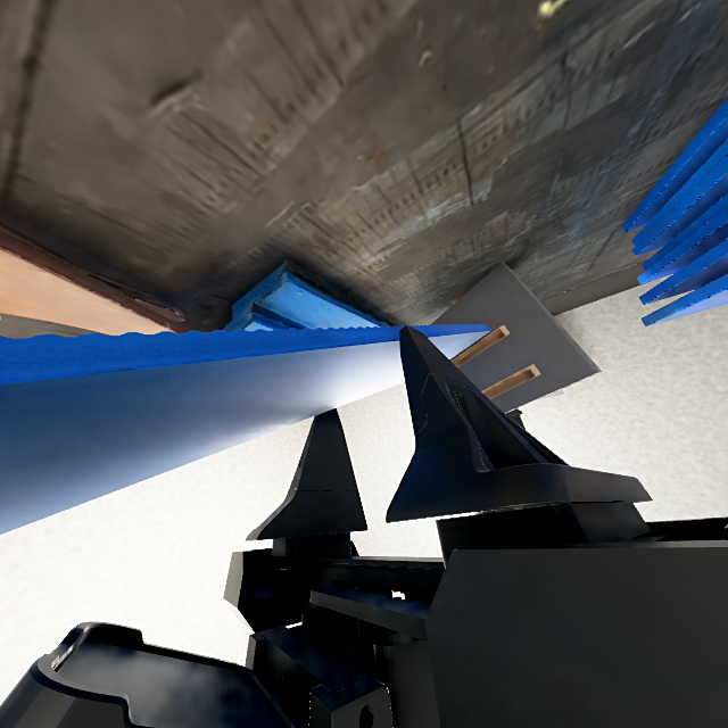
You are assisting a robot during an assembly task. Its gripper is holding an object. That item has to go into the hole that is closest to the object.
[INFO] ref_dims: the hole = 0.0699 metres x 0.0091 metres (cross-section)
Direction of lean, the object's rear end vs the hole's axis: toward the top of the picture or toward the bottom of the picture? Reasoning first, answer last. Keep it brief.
Leading end at (457, 349)
50 mm back along its center line: (433, 355)
If it were straight, that would be at (427, 346)
The difference has a component of 8.6 px toward the bottom of the picture
At about 1.23 px/mm, that's 8.6 / 1.23 = 7.0 mm
Its rear end leans asin(7.0 / 50) = 8° that way, so its leading end points toward the top of the picture
So: down
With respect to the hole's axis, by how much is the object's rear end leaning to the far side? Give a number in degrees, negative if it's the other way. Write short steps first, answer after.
Leading end at (457, 349)
50 mm back along its center line: (433, 355)
If it were straight, that would be at (427, 346)
The difference has a component of 6.5 px to the near side
At about 1.06 px/mm, that's 6.5 / 1.06 = 6.1 mm
Its rear end leans asin(6.1 / 50) = 7° that way, so its leading end points to the far side
So: -7
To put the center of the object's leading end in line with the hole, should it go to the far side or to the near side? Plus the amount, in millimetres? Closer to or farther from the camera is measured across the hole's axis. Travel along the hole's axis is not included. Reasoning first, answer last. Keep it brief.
Leading end at (457, 349), hole at (471, 352)
Gap along the axis ≈ 29.2 mm
Pushed straight in, it lands at (471, 350)
Its miss has a component of 0.3 px to the far side
Scale that way ≈ 0.95 px/mm
Offset = 0.3 / 0.95 = 0.3 mm
So: near side, 0.3 mm
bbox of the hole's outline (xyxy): [443, 328, 505, 373]
